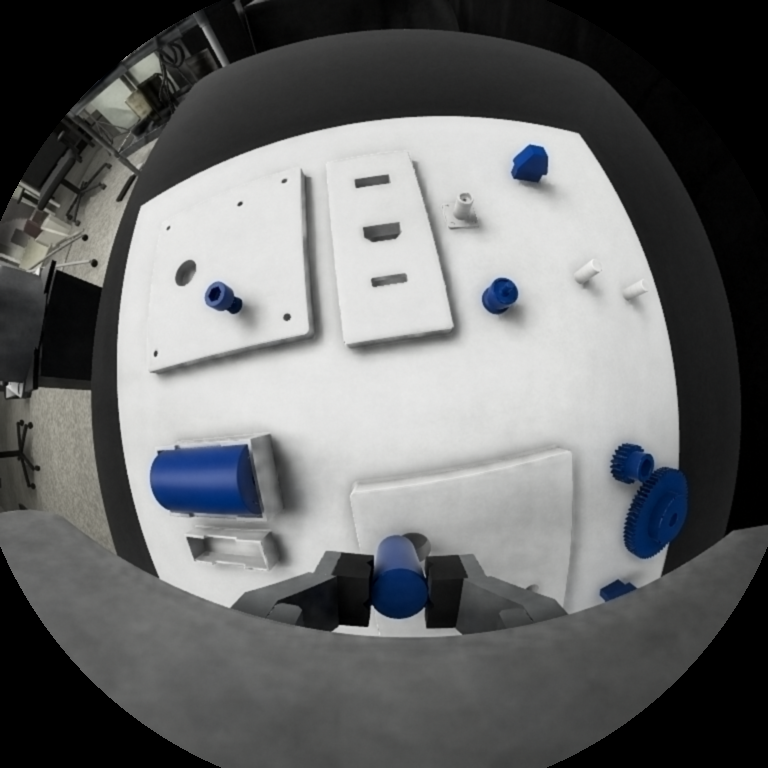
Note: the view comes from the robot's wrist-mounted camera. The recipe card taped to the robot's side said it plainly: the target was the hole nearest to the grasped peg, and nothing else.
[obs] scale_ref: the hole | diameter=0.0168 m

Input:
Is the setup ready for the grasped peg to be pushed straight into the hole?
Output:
Not yet. Tilt the grasped peg's tail end 2.3° left and 15.5° away from the camera, pivoting on its leading end. Shift the grasped peg 7 mm right and 2 mm away from the camera. Then push it straight in.
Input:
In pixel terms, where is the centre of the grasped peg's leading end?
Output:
(396, 552)
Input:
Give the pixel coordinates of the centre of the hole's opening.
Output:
(412, 548)
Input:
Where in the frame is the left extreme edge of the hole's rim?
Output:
(393, 549)
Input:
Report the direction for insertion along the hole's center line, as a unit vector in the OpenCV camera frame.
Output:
[0.05, 0.06, 1.00]
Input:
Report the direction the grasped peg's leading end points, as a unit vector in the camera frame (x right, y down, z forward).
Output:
[0.02, 0.32, 0.95]
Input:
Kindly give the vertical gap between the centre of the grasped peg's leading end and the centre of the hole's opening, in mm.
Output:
6
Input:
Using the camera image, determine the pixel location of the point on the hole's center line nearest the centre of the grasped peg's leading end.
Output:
(412, 555)
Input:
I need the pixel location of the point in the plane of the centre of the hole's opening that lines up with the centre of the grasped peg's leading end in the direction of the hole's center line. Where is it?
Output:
(396, 546)
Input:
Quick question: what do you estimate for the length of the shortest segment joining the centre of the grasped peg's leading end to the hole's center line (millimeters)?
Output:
7
